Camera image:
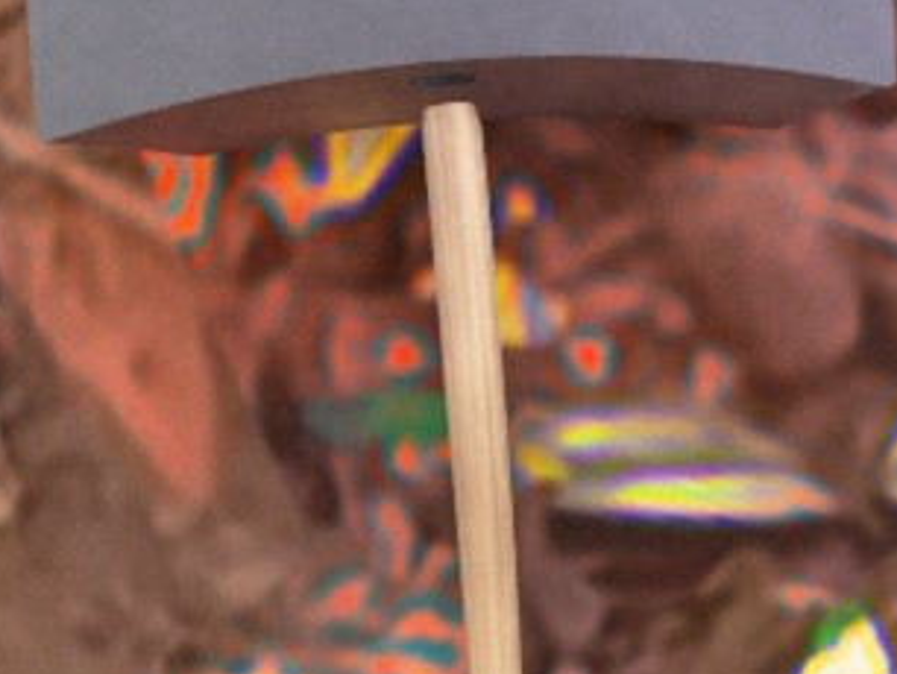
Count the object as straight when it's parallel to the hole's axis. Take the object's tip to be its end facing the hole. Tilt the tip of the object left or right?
Right
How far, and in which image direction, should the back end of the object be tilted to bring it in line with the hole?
1.6° to the left
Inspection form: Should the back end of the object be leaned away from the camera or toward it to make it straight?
The back end should be leaned 7.0° away from the camera.
